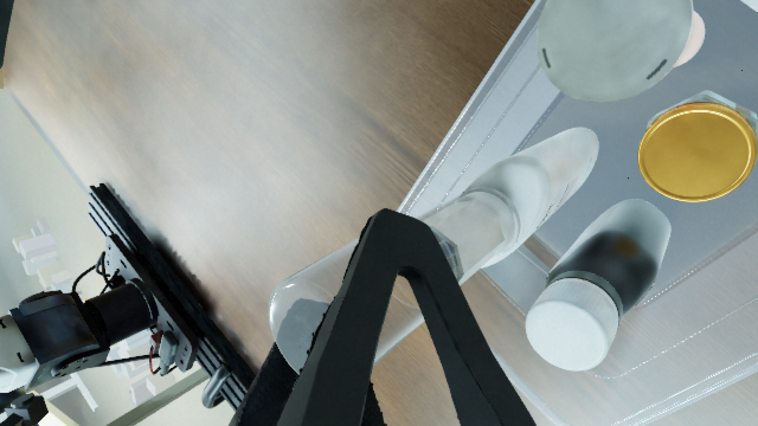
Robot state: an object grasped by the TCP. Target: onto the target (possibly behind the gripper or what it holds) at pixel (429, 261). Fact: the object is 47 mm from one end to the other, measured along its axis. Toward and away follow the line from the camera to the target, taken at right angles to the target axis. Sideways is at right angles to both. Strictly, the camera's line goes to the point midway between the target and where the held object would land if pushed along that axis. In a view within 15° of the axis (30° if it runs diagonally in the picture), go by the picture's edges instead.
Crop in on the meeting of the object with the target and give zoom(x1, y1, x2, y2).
zoom(260, 90, 540, 370)
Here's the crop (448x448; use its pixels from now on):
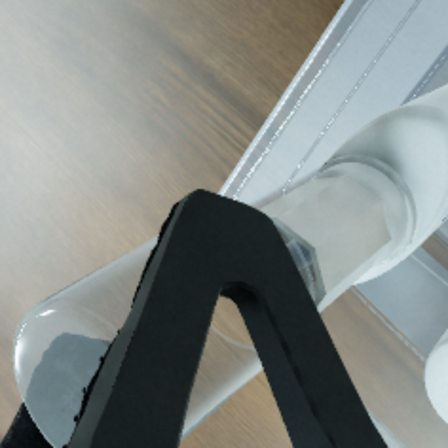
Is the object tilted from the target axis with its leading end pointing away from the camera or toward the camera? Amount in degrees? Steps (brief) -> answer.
Leading end at [242, 278]
30 mm back along its center line: [146, 346]
If it were straight, that would be at [144, 344]
The difference has a component of 0.6 px toward the camera
At about 3.91 px/mm, that's 0.6 / 3.91 = 0.2 mm
Its rear end leans asin(0.2 / 30) = 0° that way
So: 0 degrees
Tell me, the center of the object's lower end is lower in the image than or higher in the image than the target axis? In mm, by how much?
2.4 mm higher
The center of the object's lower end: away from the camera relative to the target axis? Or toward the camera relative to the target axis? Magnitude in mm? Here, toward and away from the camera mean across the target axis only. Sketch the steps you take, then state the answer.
Leading end at [242, 278], target at [270, 273]
Gap along the axis ≈ 12.0 mm
Pushed straight on, it lands at [273, 257]
Its miss has a component of 10.9 px toward the camera
Scale that way ≈ 3.71 px/mm
Offset = 10.9 / 3.71 = 2.9 mm
So: 2.9 mm toward
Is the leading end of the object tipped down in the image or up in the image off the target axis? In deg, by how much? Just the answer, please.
1 degree up
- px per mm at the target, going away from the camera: 3.7
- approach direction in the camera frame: [0.60, -0.28, 0.75]
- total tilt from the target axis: 1 degree
